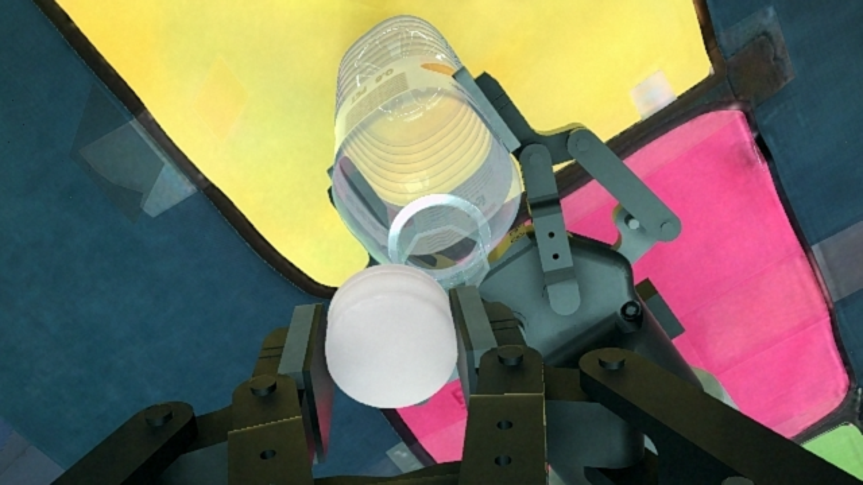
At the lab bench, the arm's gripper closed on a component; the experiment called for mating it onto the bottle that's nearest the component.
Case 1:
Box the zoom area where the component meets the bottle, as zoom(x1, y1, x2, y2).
zoom(240, 60, 580, 400)
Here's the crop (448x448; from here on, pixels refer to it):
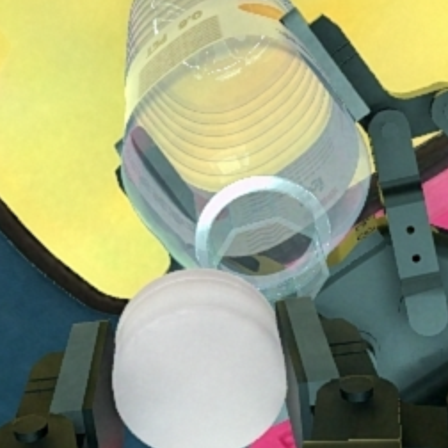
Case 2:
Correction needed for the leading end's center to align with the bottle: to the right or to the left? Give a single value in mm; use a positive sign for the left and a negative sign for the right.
-17.0
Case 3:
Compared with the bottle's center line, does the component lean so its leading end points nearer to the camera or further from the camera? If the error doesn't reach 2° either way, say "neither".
Further
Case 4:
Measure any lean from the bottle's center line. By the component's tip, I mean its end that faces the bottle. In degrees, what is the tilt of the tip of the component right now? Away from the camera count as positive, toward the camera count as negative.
+4°
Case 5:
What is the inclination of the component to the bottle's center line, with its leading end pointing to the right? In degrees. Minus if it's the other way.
+1
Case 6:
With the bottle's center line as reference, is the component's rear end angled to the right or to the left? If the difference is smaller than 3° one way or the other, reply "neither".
neither
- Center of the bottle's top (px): [269, 271]
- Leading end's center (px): [198, 342]
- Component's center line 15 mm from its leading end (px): [200, 382]
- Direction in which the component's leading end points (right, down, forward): [-0.07, -0.39, 0.92]
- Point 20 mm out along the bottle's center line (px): [281, 318]
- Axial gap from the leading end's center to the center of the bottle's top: 26.5 mm
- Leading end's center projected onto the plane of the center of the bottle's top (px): [191, 276]
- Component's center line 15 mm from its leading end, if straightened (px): [202, 387]
